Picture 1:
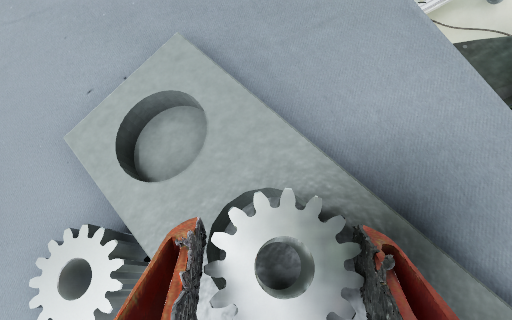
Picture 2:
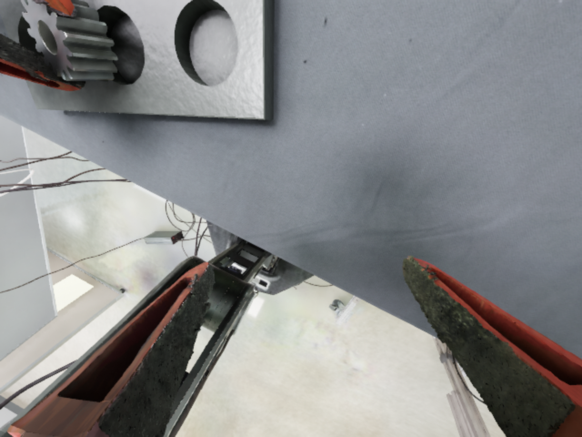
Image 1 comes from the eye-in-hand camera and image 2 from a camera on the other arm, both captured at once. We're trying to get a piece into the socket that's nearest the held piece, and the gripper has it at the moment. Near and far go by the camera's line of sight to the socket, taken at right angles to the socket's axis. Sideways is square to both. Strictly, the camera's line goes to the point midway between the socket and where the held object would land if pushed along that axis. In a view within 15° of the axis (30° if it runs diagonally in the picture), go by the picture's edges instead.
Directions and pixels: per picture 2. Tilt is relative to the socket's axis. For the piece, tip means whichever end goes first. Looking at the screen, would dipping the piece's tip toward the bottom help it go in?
Yes
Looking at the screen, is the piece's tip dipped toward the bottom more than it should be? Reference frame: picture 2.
No
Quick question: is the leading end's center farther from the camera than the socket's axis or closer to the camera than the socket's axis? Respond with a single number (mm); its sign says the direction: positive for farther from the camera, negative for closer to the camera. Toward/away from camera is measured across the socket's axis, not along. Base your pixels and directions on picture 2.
+8.8
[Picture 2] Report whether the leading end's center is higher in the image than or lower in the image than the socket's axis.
lower
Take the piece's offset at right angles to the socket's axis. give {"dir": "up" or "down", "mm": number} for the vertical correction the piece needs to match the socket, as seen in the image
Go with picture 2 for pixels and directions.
{"dir": "up", "mm": 2.1}
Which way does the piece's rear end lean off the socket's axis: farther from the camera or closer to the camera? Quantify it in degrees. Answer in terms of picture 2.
10° farther
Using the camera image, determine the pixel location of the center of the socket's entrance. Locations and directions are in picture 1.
[264, 247]
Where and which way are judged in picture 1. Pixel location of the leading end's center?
[278, 265]
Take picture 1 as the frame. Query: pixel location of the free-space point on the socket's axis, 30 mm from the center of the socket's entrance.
[241, 236]
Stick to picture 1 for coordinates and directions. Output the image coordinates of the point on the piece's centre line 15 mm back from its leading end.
[281, 266]
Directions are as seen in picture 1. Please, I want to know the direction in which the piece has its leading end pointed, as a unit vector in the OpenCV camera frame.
[0.00, 0.28, 0.96]
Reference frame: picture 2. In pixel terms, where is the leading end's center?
[95, 44]
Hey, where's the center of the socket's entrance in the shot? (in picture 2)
[116, 47]
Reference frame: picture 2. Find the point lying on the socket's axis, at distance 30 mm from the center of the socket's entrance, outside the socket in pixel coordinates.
[67, 31]
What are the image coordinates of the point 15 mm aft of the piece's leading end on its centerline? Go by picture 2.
[68, 40]
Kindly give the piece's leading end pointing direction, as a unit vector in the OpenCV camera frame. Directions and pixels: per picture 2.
[0.45, -0.46, 0.77]
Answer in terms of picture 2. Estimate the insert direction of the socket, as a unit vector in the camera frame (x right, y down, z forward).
[0.24, -0.39, 0.89]
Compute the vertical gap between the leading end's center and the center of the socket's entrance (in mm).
7.2
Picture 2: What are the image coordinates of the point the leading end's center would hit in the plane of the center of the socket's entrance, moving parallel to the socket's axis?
[106, 47]
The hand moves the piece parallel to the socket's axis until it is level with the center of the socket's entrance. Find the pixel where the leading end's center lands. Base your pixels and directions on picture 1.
[281, 266]
